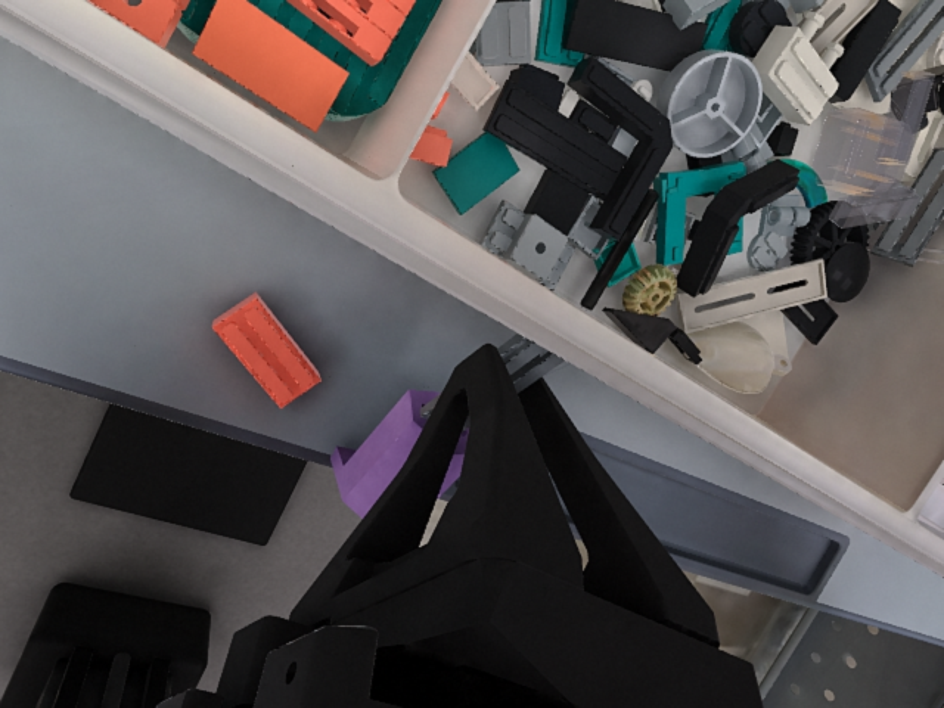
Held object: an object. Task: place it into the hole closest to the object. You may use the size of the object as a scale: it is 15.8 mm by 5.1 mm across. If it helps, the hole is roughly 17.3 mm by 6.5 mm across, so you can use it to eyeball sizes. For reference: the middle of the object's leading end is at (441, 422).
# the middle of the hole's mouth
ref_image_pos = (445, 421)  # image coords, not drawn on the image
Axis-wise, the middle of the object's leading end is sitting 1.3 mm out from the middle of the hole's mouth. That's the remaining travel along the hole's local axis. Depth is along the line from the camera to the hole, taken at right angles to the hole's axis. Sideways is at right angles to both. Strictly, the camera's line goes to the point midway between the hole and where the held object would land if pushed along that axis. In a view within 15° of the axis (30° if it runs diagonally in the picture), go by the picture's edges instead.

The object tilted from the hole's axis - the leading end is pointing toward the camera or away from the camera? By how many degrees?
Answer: Away, 12.4 degrees
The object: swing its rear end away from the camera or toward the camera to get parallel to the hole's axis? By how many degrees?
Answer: Away, 12.4 degrees
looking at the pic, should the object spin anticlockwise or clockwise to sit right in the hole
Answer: clockwise
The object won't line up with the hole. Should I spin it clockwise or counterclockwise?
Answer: Spin it 9.8° clockwise.
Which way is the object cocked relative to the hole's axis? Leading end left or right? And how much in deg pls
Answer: Left, 8.9 degrees
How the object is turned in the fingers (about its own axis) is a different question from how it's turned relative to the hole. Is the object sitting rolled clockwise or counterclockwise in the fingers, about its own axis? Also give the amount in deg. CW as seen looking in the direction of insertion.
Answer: Counterclockwise, 10.8 degrees
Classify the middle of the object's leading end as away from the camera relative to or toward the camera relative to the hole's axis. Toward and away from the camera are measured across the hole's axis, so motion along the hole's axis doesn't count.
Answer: Toward
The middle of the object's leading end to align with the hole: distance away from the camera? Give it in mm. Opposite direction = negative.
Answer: 4.7
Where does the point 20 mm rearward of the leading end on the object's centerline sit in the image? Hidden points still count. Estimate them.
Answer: (485, 390)
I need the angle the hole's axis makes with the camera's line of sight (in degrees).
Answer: 61.7 degrees
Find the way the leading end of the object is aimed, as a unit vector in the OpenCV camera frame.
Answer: [-0.64, 0.52, 0.56]
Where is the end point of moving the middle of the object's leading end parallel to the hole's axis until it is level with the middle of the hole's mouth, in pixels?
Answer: (438, 425)
